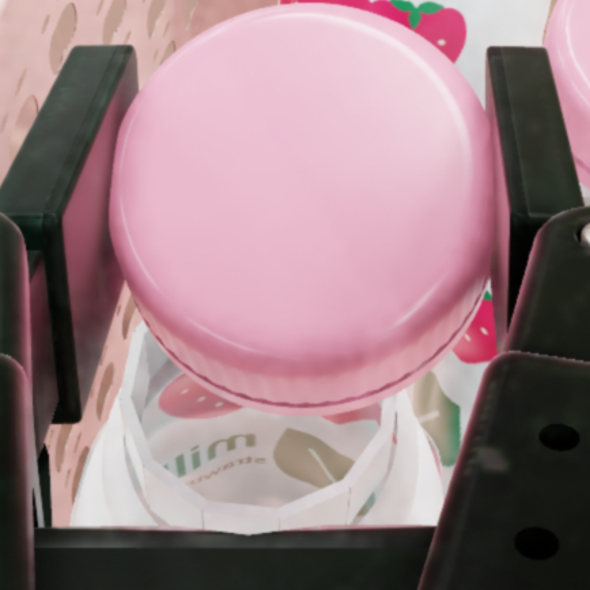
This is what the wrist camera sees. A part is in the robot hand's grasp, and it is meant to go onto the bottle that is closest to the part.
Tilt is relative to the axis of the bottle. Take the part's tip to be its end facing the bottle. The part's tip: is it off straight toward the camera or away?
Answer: Away, by 10°.
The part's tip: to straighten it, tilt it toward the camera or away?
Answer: Toward, by 10°.
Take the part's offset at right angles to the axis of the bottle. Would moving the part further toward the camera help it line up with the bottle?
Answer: Yes
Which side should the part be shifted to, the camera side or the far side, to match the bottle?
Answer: The camera side, 2.3 mm.
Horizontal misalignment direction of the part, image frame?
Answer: right
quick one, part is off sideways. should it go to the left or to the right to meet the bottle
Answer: to the left
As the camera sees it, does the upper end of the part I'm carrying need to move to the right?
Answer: Yes
